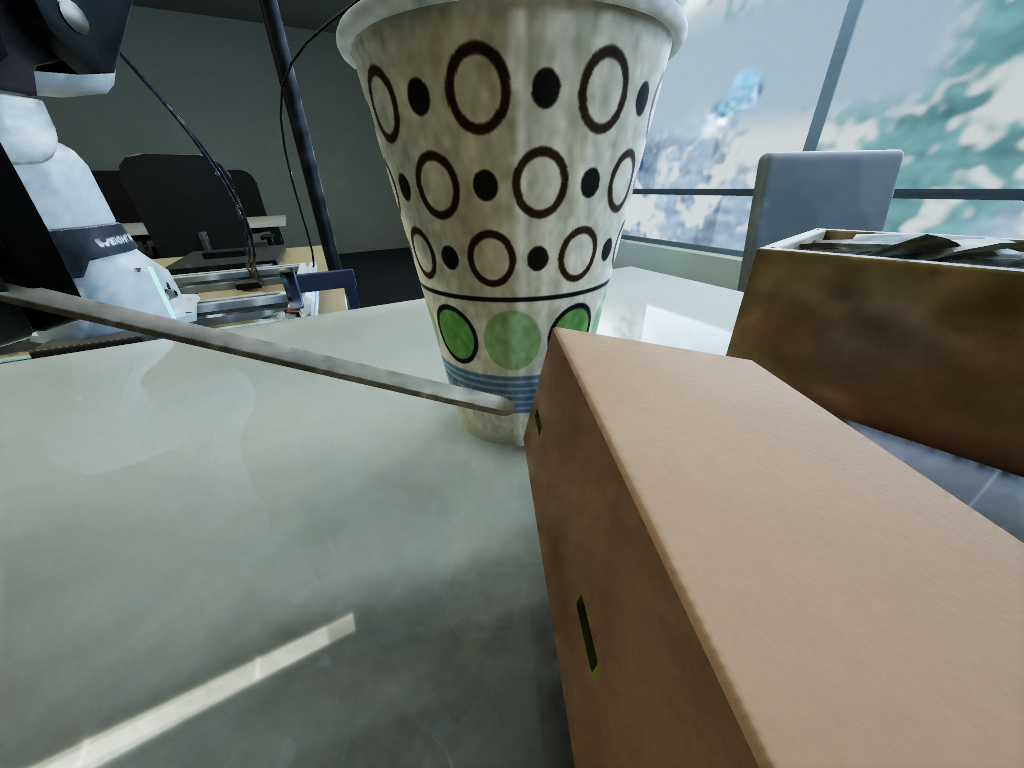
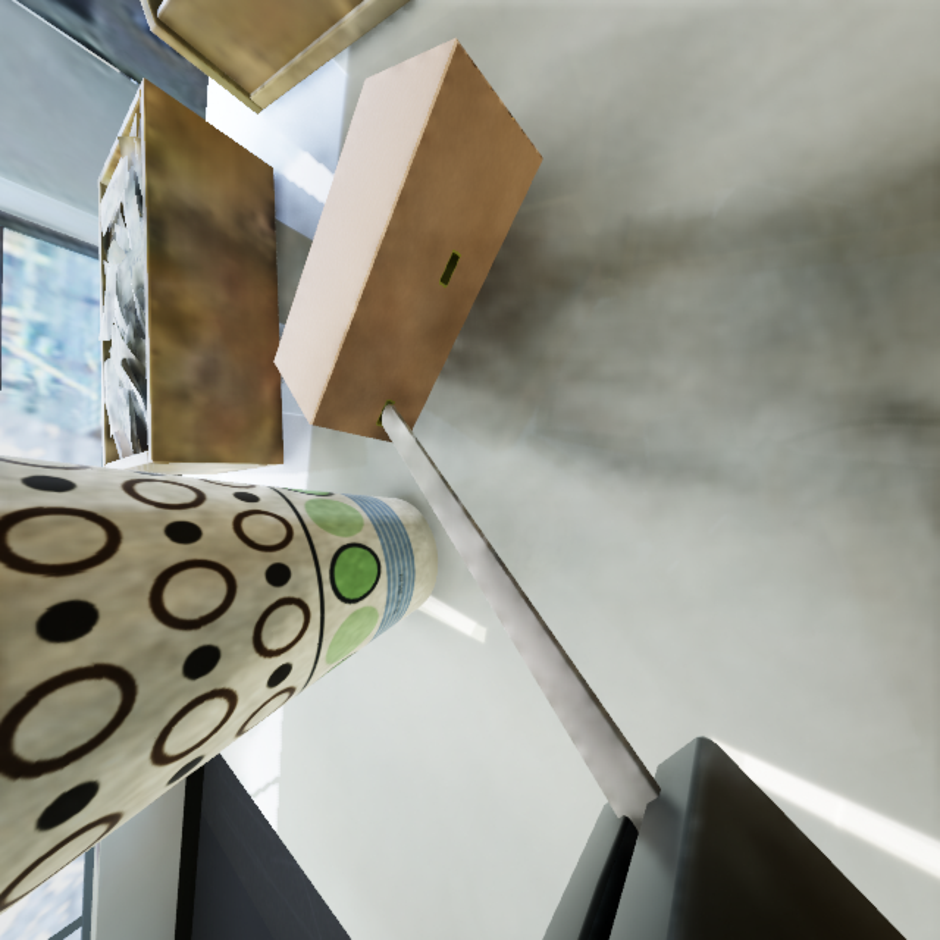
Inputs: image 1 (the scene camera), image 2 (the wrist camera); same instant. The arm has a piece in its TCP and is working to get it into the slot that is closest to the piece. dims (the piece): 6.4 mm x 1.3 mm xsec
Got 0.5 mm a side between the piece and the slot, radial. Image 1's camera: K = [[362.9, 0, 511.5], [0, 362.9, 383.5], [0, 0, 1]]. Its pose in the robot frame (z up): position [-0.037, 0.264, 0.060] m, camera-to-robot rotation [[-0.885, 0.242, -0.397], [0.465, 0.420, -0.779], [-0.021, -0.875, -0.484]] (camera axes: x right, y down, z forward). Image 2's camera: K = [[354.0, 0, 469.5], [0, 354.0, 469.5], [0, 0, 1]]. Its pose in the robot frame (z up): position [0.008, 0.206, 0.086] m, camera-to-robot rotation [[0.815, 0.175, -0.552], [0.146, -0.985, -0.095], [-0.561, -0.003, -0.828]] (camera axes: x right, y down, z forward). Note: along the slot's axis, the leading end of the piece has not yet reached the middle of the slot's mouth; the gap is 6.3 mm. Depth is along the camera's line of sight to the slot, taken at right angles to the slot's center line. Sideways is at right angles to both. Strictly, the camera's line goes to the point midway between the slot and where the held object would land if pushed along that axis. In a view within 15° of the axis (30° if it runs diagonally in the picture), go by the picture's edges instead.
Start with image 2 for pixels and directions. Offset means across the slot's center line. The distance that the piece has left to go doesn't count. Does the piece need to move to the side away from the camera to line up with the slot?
Yes

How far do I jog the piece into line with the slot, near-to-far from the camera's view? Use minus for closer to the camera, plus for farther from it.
+4.9 mm

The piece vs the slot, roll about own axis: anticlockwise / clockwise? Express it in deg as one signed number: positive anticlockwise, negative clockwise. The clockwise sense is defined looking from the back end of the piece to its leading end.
5

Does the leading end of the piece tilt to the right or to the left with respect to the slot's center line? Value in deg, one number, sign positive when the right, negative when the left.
5

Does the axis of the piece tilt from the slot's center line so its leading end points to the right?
yes
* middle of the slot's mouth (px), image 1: [538, 421]
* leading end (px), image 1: [514, 408]
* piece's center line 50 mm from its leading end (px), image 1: [250, 347]
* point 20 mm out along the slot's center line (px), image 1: [444, 409]
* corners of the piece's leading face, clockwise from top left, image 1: [514, 400], [515, 412], [513, 418], [512, 405]
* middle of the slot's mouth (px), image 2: [385, 413]
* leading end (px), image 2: [385, 411]
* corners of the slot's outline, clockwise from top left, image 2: [386, 400], [393, 402], [383, 425], [376, 423]
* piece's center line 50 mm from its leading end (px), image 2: [473, 547]
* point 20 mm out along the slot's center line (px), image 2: [416, 447]
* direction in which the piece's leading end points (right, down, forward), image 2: [-0.47, -0.59, 0.66]
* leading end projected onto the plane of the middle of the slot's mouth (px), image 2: [376, 401]
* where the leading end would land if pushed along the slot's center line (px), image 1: [544, 412]
